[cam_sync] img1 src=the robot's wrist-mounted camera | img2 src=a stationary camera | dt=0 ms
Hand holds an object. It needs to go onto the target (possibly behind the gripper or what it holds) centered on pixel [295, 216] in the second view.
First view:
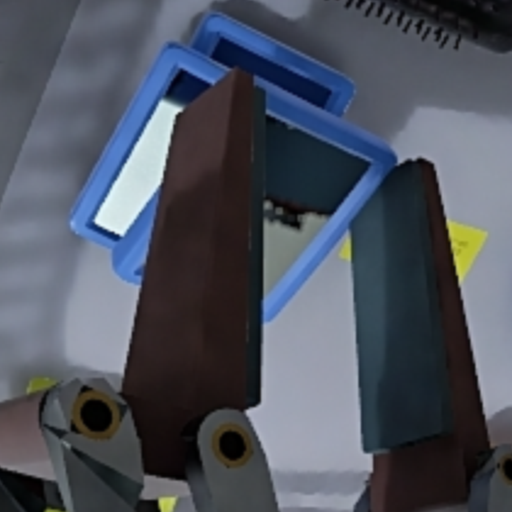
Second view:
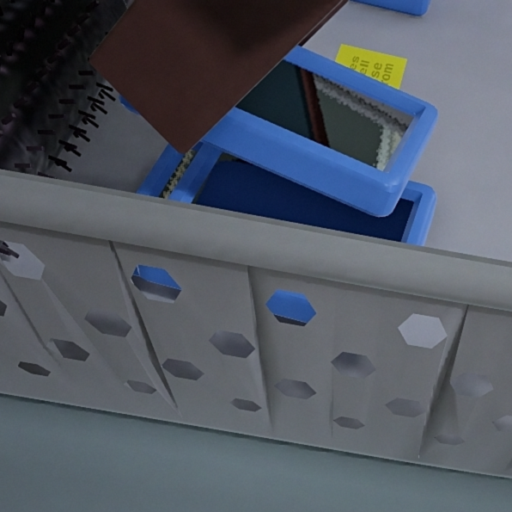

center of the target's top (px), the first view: [194, 178]
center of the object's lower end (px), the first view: [251, 202]
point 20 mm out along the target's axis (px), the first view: [203, 210]
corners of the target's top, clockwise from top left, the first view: [172, 39], [326, 121], [215, 299], [63, 228]
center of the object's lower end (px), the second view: [289, 122]
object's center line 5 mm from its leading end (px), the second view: [295, 99]
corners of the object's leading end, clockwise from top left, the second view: [111, 105], [208, 38], [431, 136], [386, 224]
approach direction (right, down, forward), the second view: [-0.14, 0.63, 0.76]
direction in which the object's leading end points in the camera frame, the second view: [-0.34, 0.73, 0.60]
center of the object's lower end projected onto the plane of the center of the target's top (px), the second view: [288, 181]
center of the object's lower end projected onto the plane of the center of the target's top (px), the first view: [240, 178]
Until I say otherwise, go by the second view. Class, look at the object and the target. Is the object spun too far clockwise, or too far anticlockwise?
clockwise
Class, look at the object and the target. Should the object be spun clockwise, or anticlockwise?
anticlockwise
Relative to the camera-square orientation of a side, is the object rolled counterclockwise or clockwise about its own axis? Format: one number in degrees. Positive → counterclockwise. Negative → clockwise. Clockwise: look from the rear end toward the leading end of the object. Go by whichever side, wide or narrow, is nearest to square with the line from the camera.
-12.6
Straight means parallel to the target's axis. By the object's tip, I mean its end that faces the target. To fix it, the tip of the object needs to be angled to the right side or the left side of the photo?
It needs to be angled to the right side.
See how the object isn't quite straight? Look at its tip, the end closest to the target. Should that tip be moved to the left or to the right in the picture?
Right
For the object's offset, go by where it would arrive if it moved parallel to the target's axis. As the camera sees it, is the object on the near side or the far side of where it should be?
the far side
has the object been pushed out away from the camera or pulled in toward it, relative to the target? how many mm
pushed out away from the camera, 11 mm
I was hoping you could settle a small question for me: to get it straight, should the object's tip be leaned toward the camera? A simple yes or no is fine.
No
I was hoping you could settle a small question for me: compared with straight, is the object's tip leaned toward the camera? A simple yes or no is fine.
Yes
